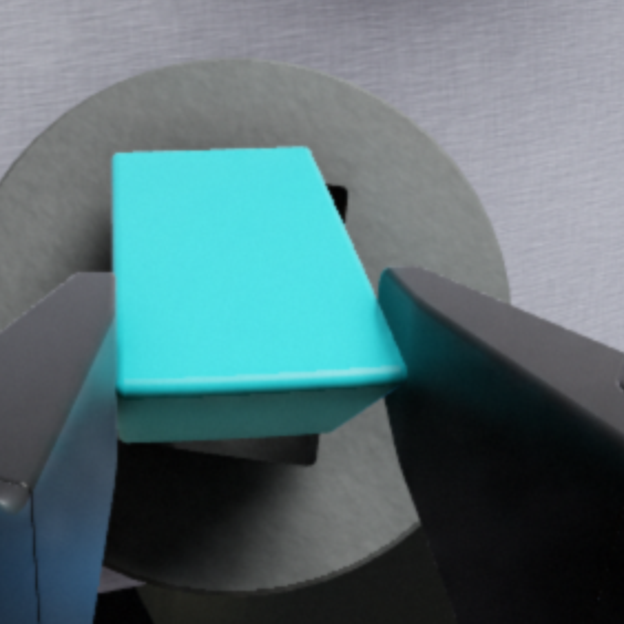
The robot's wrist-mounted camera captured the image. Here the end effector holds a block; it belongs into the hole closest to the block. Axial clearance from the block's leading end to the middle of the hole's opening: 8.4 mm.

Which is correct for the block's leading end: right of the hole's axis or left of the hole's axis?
left
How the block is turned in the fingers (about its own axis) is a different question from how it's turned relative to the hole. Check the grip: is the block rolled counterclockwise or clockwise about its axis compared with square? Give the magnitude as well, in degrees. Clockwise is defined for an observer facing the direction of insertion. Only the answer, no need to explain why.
1° counterclockwise
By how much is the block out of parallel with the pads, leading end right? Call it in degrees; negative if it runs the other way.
1
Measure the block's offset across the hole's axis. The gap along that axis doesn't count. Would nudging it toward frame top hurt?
Yes
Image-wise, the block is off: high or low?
High
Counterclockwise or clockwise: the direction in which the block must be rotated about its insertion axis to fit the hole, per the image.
clockwise
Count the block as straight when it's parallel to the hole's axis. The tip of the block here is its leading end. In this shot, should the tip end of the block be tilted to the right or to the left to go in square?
It should be tilted to the right.
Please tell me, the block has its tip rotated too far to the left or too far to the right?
Too far to the left.
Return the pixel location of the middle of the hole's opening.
[233, 310]
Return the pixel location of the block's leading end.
[219, 291]
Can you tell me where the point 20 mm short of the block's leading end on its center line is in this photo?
[232, 247]
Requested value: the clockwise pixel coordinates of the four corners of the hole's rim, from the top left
[157, 163], [348, 186], [315, 467], [108, 437]
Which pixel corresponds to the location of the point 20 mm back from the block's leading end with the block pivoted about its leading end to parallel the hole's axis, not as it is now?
[218, 249]
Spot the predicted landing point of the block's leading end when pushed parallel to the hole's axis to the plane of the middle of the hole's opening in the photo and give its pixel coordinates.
[220, 306]
